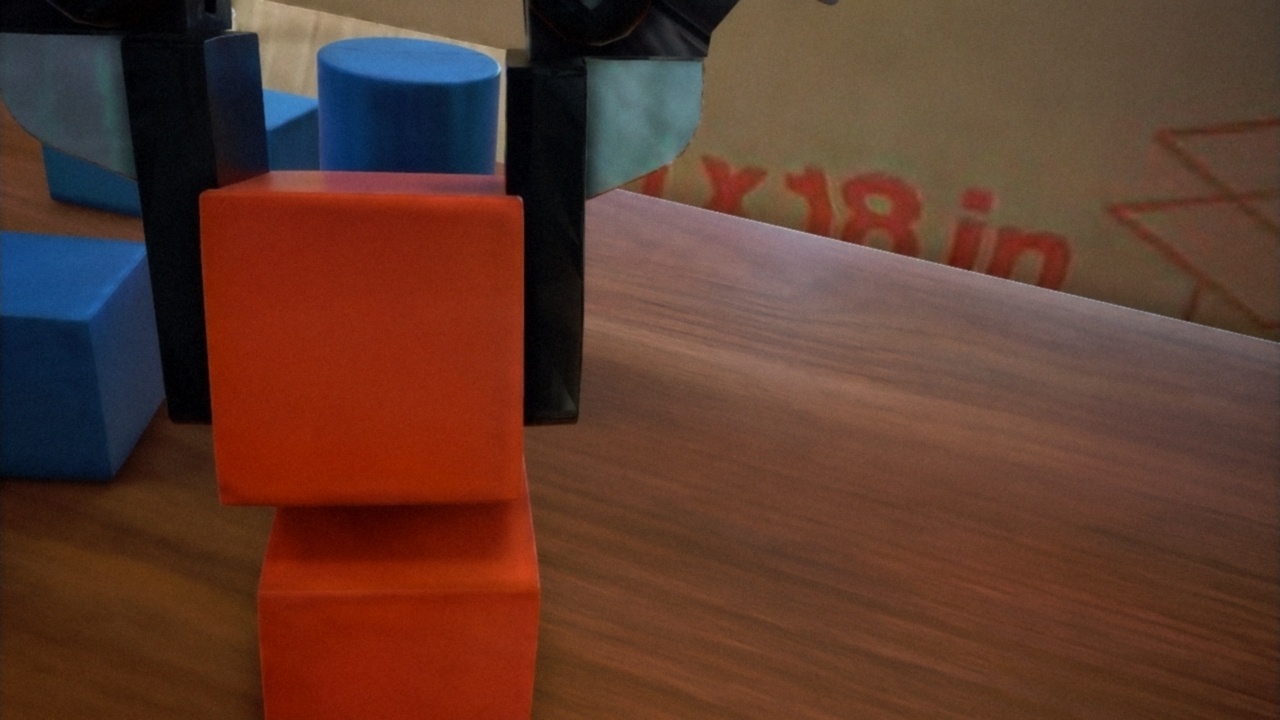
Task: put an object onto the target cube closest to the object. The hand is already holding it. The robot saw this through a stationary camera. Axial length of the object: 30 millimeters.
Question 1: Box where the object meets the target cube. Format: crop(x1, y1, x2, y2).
crop(60, 40, 740, 720)
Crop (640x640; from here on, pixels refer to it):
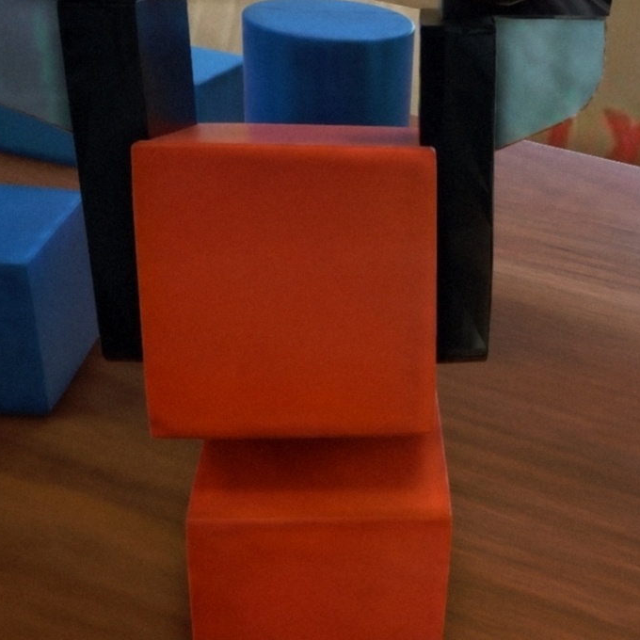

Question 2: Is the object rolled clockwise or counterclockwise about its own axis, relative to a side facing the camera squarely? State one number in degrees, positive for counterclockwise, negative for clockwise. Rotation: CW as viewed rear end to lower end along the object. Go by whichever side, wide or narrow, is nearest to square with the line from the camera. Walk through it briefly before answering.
Across its lower end, its midline runs from (181, 394) to (434, 392)
Square to the camera, that would run from (179, 399) to (433, 387)
So it's rolled about 7° clockwise
Answer: -7

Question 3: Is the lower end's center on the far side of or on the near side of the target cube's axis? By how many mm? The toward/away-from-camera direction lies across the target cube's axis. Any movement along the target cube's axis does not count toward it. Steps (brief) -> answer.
Lower end at (310, 393), target cube at (326, 436)
Gap along the axis ≈ 6.9 mm
Pushed straight on, it lands at (310, 440)
Its miss has a component of 3.4 px to the near side
Scale that way ≈ 5.05 px/mm
Offset = 3.4 / 5.05 = 0.7 mm
Answer: near side, 0.7 mm

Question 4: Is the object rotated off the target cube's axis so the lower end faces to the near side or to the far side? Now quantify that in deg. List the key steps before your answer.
If it were straight, the object would be seen about 55° from end-on
It's seen about 71° from end-on
Its rear end leans 71 - 55 = 16° to the far side, so its lower end points to the near side
Answer: near side, 16°

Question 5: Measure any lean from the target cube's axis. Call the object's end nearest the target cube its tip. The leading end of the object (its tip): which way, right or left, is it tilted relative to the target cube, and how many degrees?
Right, 2°

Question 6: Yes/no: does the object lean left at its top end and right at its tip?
yes

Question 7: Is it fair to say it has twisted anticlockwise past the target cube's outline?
No

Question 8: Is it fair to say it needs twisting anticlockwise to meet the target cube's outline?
Yes

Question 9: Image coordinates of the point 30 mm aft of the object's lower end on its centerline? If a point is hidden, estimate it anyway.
(303, 135)

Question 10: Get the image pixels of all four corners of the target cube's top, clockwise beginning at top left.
(217, 368), (436, 370), (454, 517), (182, 523)

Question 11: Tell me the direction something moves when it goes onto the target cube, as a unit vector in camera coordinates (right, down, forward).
[-0.12, 0.87, 0.48]

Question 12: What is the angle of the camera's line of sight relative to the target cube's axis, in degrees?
53°

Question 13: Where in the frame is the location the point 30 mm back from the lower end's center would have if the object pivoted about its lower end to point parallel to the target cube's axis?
(311, 153)
